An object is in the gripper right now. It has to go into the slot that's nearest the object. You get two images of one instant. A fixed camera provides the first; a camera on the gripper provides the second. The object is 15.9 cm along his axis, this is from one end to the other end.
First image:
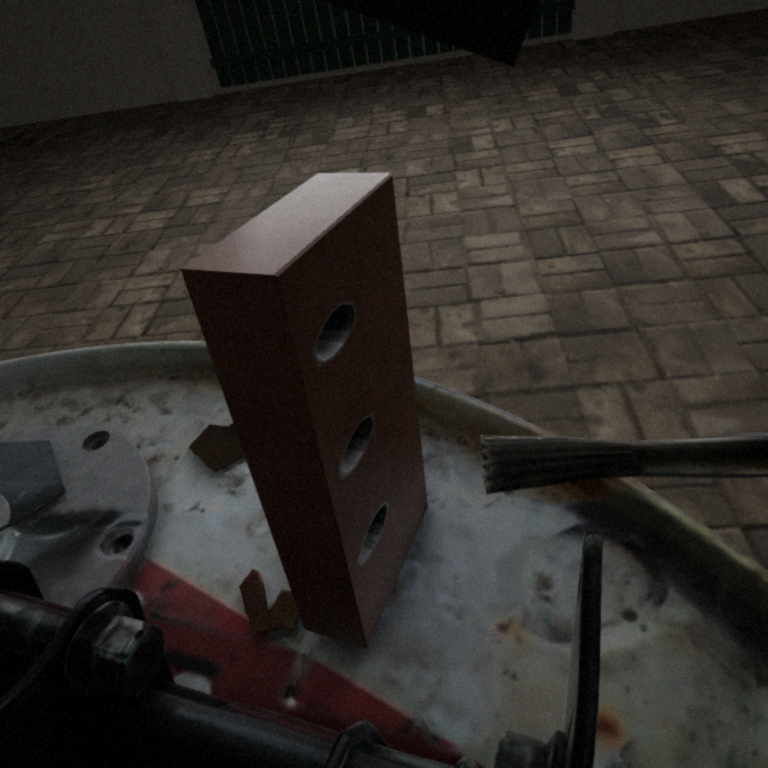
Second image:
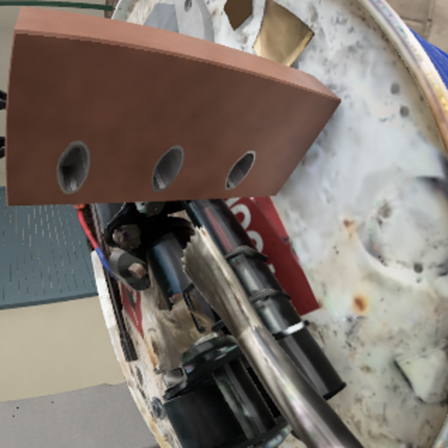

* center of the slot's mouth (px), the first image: (357, 444)
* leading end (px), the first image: (479, 463)
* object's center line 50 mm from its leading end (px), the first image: (734, 462)
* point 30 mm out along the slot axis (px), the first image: (480, 466)
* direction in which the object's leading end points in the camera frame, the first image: [-0.98, 0.03, 0.21]
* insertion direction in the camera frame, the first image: [-0.92, -0.13, 0.36]
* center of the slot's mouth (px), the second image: (166, 169)
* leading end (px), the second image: (192, 247)
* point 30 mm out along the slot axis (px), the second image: (202, 242)
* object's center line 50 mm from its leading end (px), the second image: (298, 403)
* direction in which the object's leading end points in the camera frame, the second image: [-0.45, -0.53, 0.71]
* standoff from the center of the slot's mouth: 30 mm
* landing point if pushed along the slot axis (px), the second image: (158, 173)
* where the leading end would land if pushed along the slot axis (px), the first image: (353, 440)
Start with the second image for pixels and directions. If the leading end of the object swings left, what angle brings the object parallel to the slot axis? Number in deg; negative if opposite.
-6
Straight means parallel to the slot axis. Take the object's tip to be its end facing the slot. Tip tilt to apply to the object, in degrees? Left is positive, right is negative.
-6°
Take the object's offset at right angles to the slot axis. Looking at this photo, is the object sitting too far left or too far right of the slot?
It's sitting too far left.
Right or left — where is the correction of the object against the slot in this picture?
Right
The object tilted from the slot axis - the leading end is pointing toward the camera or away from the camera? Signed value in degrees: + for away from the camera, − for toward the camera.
12
